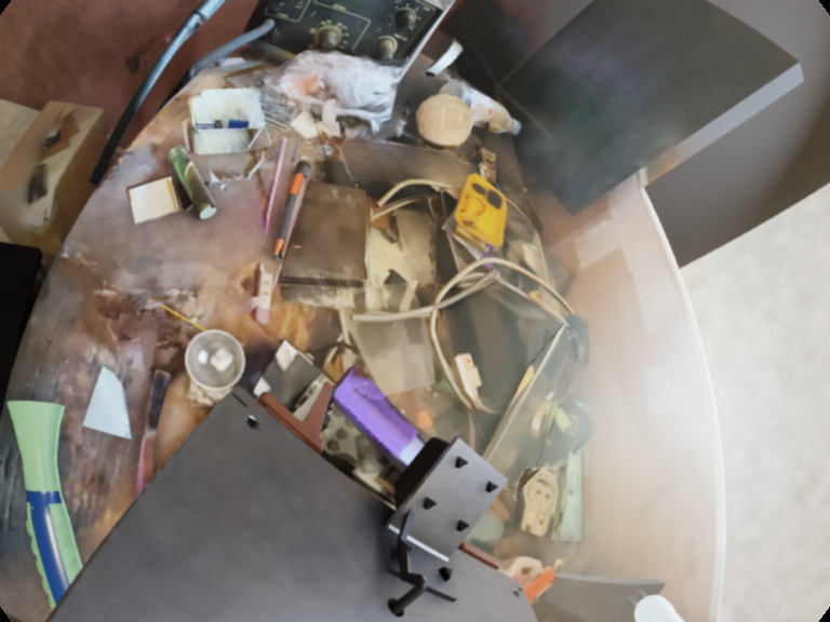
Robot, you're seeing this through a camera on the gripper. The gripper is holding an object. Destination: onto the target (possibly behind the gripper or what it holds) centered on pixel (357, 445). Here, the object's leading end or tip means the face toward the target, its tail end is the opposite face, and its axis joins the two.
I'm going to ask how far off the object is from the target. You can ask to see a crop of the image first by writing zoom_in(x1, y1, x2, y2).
zoom_in(150, 270, 490, 610)
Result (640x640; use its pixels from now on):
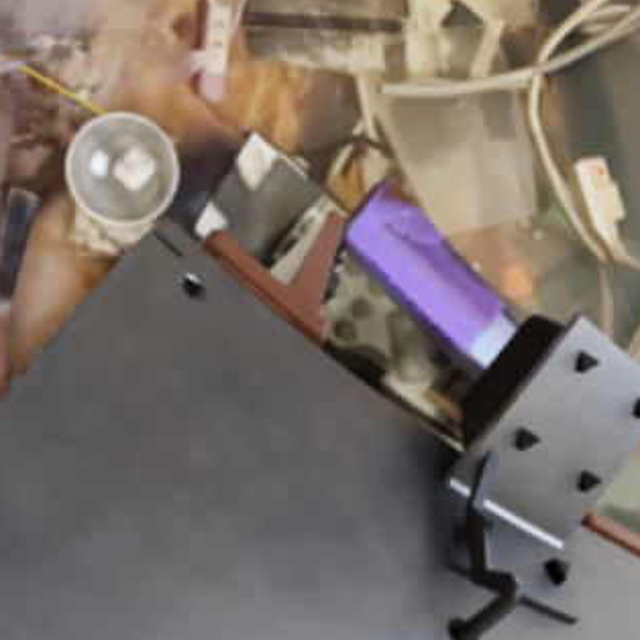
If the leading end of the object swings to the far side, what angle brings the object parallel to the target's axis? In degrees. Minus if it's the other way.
6
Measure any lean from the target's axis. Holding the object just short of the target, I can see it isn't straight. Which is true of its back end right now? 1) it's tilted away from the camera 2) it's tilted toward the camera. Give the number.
1
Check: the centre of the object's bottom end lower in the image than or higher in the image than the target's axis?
higher
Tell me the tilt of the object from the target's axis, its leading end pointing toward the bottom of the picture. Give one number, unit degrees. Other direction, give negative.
0
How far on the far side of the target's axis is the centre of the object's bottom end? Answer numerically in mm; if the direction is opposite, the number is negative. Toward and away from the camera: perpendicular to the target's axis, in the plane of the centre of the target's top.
4
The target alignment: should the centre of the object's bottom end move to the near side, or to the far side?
near side
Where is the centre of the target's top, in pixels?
(390, 330)
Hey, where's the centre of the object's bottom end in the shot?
(428, 290)
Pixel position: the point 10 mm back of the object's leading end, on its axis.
(447, 286)
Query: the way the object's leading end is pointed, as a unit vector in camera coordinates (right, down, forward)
[-0.62, 0.37, 0.69]
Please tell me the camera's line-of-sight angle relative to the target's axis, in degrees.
24
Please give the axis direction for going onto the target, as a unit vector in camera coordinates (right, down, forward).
[-0.54, 0.37, 0.75]
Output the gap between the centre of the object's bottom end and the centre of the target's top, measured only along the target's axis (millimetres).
24
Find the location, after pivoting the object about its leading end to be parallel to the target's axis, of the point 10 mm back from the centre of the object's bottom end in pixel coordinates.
(444, 287)
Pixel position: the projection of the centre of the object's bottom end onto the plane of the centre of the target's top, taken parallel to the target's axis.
(395, 298)
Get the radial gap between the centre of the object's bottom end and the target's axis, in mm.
11
